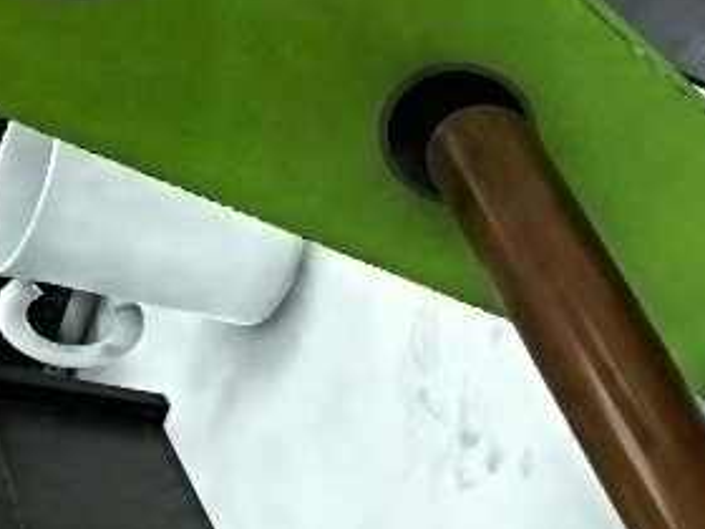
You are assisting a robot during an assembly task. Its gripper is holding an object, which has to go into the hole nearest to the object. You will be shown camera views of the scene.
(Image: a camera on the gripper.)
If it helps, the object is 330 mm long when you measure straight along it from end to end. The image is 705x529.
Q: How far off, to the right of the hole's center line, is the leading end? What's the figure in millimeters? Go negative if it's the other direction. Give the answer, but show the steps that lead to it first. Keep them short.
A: Leading end at (479, 145), hole at (462, 138)
Gap along the axis ≈ 3.3 mm
Pushed straight in, it lands at (472, 133)
Its miss has a component of 10.6 px to the right
Scale that way ≈ 6.83 px/mm
Offset = 10.6 / 6.83 = 1.6 mm
=> 1.6

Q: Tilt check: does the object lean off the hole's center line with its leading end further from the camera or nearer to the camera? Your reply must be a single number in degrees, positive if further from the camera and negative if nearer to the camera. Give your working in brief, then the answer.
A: If it were straight, the object would be seen about 34° from end-on
It's seen about 42° from end-on
Its rear end leans 42 - 34 = 8° further from the camera, so its leading end points nearer to the camera
=> -8
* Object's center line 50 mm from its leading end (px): (631, 407)
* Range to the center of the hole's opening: 13.8 cm
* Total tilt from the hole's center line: 8 degrees
